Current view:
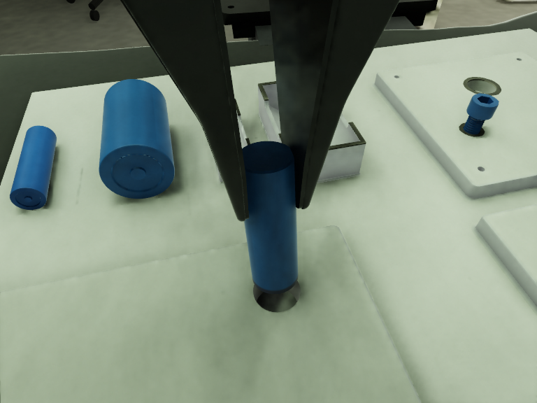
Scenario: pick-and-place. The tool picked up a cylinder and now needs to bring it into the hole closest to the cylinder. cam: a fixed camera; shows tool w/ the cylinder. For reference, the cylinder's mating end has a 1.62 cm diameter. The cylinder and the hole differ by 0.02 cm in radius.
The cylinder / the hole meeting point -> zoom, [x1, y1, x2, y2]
[170, 150, 380, 360]
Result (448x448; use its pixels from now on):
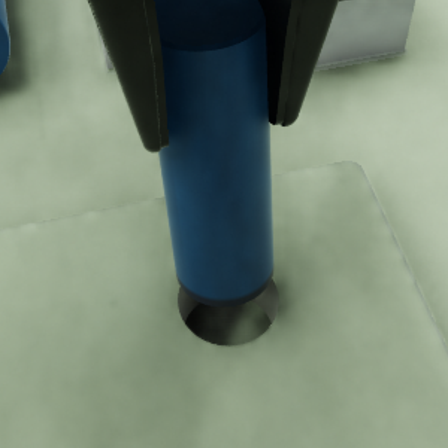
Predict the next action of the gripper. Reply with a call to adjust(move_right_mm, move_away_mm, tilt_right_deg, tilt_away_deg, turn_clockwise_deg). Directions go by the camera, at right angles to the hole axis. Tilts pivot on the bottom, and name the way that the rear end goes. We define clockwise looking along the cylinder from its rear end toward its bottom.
adjust(0.6, -2.0, 3, -8, 0)
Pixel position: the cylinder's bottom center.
[224, 269]
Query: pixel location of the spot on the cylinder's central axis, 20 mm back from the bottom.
[218, 181]
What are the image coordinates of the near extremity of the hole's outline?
[228, 345]
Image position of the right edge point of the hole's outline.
[278, 298]
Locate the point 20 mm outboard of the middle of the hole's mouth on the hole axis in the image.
[228, 231]
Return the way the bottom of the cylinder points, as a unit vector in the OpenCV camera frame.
[0.06, 0.78, 0.63]
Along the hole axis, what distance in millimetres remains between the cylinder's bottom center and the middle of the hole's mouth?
6.2 mm
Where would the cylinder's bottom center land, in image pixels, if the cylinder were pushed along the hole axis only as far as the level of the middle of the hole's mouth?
[224, 288]
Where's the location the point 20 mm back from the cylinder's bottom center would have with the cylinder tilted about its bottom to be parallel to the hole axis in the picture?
[224, 196]
